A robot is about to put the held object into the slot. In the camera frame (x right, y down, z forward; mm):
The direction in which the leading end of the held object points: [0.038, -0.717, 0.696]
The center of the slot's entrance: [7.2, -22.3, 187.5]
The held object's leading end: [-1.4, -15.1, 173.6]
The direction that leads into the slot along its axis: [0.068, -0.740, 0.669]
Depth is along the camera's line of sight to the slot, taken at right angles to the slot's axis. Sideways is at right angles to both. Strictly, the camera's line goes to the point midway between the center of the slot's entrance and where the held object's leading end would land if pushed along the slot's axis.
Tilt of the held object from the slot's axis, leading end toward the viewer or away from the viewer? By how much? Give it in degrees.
2 degrees away
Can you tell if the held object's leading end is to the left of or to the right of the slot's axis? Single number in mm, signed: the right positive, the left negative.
-8
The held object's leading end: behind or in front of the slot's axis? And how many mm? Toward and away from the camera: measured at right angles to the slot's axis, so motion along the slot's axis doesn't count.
5 mm in front
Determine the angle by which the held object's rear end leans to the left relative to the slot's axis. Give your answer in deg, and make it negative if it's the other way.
-2
